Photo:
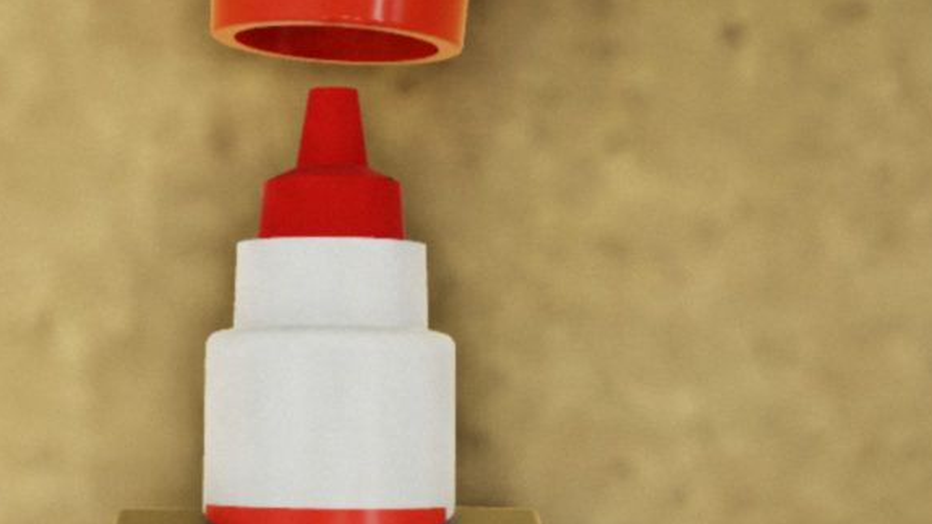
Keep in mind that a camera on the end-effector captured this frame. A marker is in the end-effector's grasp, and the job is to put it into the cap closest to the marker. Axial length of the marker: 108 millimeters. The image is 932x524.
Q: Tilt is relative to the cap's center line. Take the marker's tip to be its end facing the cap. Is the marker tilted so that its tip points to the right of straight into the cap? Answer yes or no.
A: no
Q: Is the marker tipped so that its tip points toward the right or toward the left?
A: Its tip points toward the left.
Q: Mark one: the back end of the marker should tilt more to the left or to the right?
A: left
